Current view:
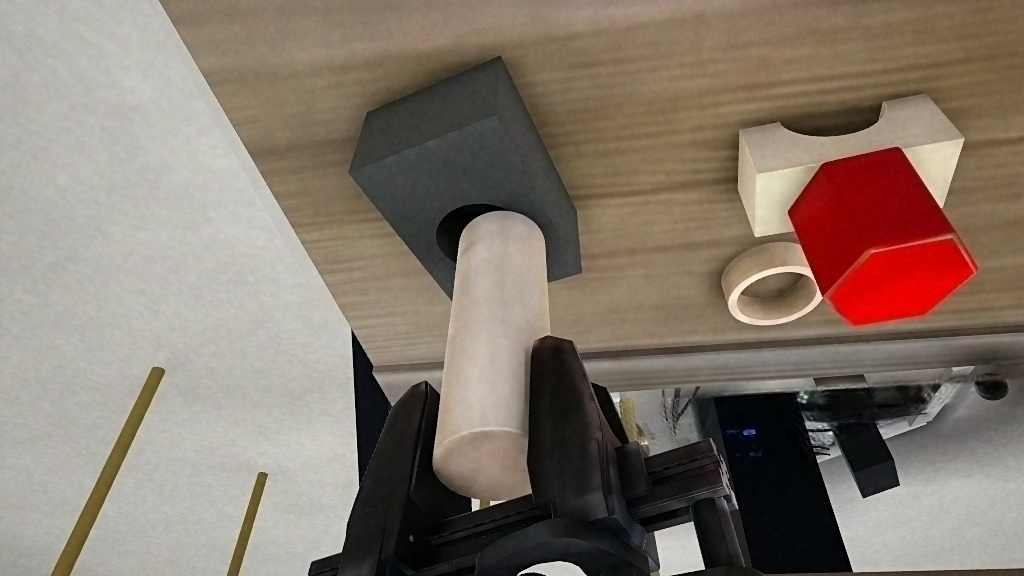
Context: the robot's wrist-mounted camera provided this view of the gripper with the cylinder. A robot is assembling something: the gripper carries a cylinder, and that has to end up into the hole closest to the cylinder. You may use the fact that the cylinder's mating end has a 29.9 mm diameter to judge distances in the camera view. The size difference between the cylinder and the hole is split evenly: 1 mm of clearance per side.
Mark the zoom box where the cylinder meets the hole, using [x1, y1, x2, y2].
[210, 60, 720, 570]
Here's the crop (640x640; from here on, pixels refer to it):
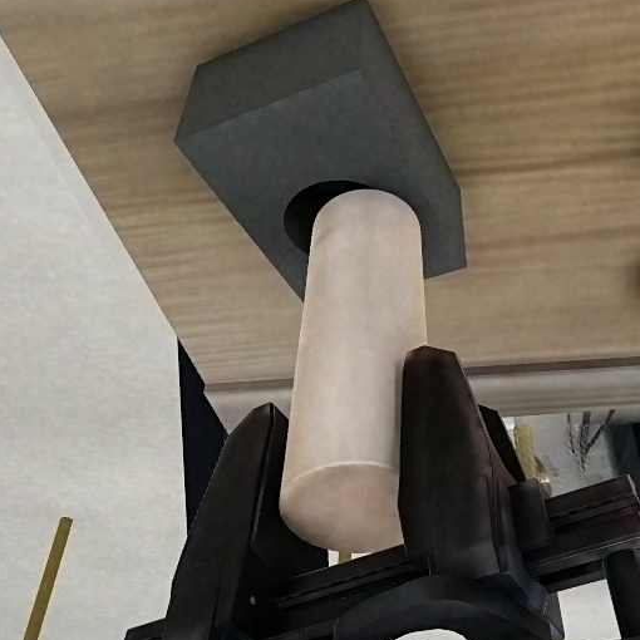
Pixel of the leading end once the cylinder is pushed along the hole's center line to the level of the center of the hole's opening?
(366, 225)
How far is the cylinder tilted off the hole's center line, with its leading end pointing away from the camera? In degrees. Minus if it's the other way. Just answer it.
+8
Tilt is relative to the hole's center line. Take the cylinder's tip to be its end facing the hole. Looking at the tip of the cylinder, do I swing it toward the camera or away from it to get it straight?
Toward
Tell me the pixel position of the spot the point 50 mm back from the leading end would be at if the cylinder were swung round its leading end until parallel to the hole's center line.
(361, 384)
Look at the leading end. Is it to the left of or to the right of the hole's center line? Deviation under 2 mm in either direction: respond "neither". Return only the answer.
Right
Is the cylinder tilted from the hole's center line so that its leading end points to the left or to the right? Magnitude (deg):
Right, 1°
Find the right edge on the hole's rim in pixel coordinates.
(398, 227)
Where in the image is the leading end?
(366, 232)
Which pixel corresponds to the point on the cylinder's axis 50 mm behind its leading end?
(360, 363)
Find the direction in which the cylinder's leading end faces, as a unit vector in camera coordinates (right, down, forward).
[0.02, -0.64, 0.77]
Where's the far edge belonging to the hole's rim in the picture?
(339, 263)
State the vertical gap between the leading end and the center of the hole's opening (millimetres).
3.0 mm
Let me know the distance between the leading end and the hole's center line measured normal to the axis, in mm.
7.2 mm
